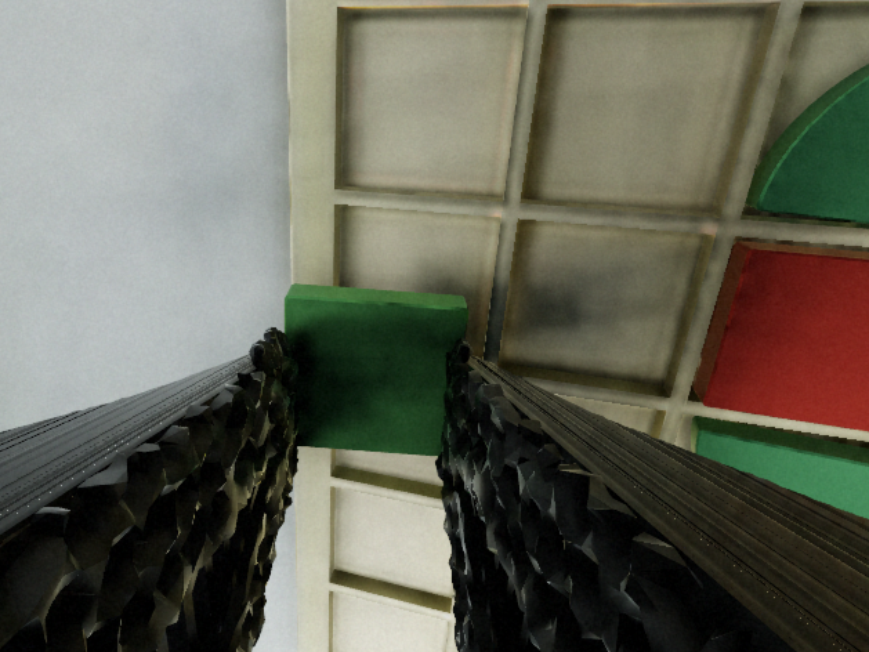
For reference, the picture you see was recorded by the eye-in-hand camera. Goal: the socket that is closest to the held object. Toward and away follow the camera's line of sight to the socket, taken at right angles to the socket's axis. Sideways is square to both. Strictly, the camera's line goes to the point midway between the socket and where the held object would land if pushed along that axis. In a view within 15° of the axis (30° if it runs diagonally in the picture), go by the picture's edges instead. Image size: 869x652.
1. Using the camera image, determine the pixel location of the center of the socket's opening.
(409, 288)
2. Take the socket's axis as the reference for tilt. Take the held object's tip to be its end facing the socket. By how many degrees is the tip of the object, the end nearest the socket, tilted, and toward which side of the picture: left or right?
11° to the left
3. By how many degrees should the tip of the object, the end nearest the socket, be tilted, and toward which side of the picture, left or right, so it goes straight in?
11° to the right
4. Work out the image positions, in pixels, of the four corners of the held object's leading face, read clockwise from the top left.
(290, 282), (465, 295), (445, 438), (289, 426)
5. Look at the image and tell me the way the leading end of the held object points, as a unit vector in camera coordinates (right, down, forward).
[0.03, -0.34, 0.94]
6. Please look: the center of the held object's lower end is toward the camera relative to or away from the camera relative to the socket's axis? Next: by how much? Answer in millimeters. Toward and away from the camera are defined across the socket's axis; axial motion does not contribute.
Away, 10 mm
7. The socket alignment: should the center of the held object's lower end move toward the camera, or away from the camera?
Toward
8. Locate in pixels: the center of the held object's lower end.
(372, 364)
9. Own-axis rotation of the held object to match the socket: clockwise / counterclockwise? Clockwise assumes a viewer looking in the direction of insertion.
Counterclockwise
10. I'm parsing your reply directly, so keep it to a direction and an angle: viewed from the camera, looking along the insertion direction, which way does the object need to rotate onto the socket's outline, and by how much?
counterclockwise 2°
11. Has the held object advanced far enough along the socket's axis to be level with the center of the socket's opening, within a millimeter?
No
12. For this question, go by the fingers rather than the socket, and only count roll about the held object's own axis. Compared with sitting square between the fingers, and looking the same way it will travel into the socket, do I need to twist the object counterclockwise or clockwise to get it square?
counterclockwise
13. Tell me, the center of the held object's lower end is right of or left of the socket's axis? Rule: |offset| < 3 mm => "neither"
neither
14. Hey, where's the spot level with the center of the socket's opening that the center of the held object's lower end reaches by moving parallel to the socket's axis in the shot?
(387, 332)
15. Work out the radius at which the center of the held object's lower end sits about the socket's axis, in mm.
10 mm
